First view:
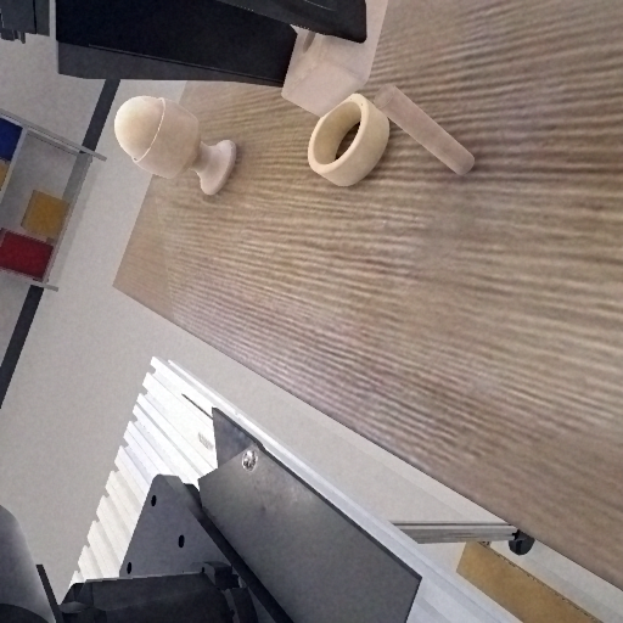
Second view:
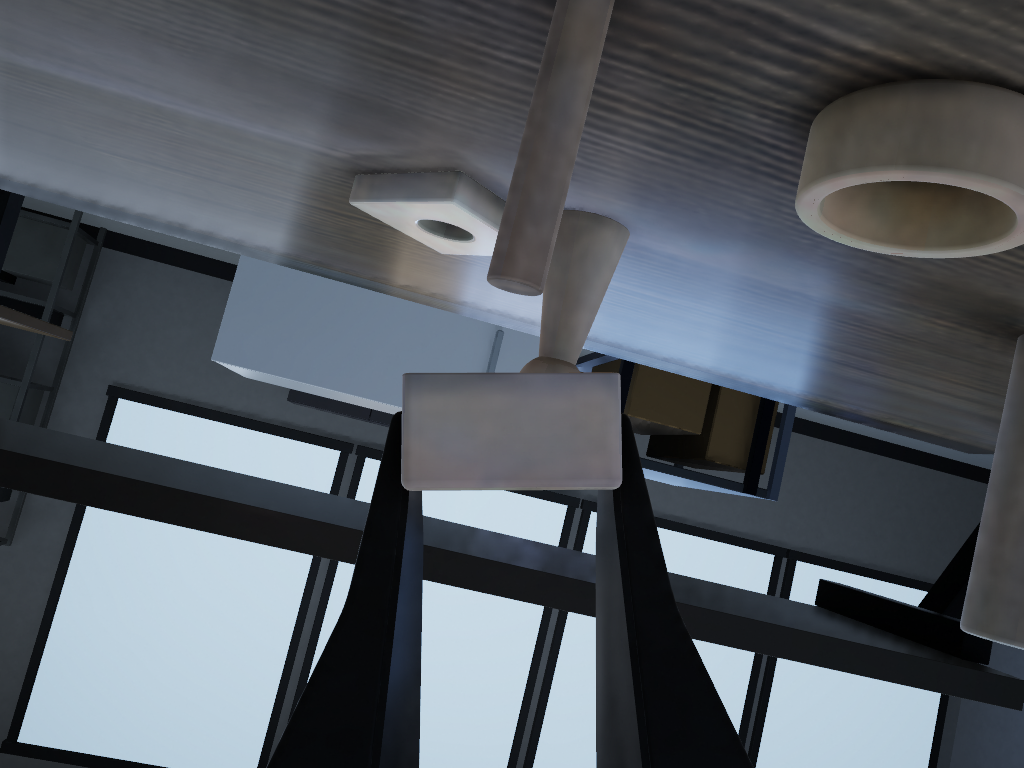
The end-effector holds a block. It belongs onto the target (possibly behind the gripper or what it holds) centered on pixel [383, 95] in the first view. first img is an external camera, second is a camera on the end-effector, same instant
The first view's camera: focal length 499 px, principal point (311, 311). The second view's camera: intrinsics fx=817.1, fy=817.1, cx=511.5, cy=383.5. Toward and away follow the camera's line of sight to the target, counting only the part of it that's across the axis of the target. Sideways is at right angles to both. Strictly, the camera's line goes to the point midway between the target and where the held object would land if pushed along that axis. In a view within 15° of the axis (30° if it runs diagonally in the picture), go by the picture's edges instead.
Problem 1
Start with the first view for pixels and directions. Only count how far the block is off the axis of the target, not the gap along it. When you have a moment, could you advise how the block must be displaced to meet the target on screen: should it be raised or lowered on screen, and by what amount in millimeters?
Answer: Lowered, 1.5 mm
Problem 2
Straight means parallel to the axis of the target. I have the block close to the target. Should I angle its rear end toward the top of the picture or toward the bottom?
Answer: Top
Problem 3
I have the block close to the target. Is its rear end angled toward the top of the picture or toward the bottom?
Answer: Bottom
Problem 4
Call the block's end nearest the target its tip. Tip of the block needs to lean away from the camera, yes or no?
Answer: Yes
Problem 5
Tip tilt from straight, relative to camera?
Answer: 10.9° toward the camera.
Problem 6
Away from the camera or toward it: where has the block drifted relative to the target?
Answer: Away from it
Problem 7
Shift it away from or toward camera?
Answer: Toward
